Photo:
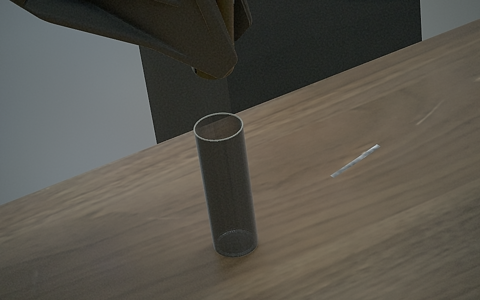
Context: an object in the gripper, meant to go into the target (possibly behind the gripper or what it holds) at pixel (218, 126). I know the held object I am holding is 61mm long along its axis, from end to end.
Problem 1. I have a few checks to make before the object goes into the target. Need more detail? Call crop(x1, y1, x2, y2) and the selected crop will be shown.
crop(140, 10, 300, 170)
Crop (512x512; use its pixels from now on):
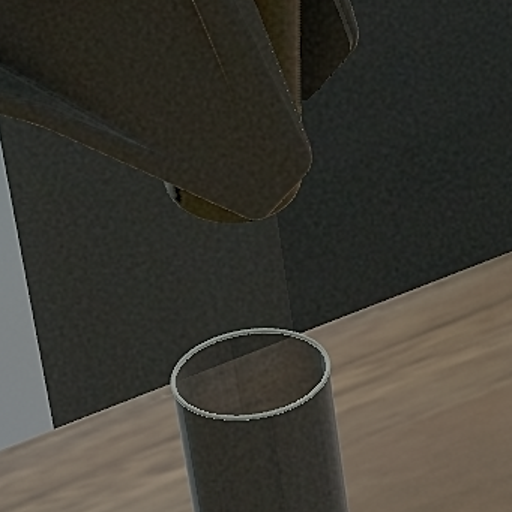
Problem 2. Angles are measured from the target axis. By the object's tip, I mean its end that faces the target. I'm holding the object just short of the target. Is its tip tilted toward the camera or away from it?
Away from the camera.
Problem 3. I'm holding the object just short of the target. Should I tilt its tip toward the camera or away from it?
Toward the camera.
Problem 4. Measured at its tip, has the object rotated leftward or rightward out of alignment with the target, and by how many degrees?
Leftward, 5°
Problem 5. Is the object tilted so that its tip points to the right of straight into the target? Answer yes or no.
no
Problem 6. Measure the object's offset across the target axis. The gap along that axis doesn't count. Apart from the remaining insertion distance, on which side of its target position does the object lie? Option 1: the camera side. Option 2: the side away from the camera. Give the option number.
2
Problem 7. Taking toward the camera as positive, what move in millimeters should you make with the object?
1.3 mm
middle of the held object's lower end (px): (232, 178)
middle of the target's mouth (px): (250, 372)
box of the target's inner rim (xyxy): [175, 330, 325, 415]
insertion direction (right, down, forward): [0.12, 0.82, 0.56]
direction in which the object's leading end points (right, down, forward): [0.00, 0.68, 0.73]
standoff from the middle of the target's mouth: 25.8 mm
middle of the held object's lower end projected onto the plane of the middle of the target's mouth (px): (261, 364)
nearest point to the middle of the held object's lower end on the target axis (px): (221, 185)
